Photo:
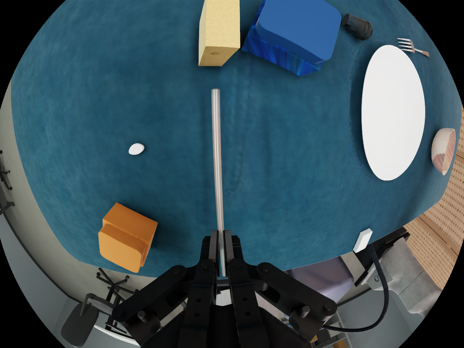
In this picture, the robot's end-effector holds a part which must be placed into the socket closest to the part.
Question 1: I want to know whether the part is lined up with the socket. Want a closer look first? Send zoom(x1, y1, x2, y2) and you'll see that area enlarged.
zoom(160, 10, 280, 130)
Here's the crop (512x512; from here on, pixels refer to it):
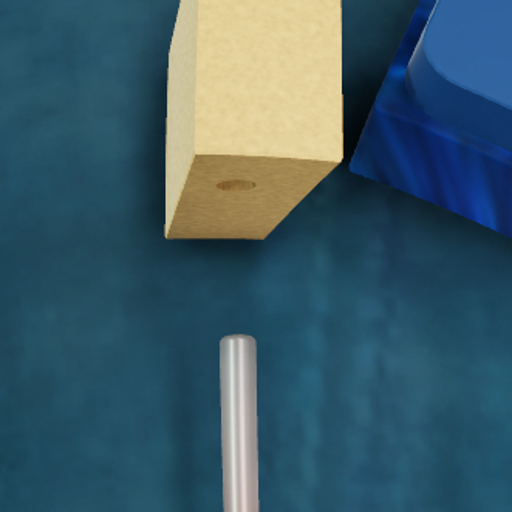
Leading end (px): (237, 337)
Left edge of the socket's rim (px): (215, 186)
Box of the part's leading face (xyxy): [219, 333, 255, 340]
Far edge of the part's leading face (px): (237, 340)
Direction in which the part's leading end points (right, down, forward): [-0.02, -0.95, -0.30]
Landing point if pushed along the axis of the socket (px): (237, 182)
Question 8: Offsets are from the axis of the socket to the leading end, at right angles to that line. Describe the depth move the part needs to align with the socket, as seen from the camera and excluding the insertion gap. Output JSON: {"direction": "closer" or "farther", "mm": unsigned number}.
{"direction": "farther", "mm": 1.7}
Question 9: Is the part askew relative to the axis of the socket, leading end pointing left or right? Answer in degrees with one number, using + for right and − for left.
0
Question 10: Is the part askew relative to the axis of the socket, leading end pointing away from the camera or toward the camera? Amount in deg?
7° away
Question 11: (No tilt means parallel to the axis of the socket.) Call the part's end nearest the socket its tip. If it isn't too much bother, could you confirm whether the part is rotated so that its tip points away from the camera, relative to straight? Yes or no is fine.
Yes
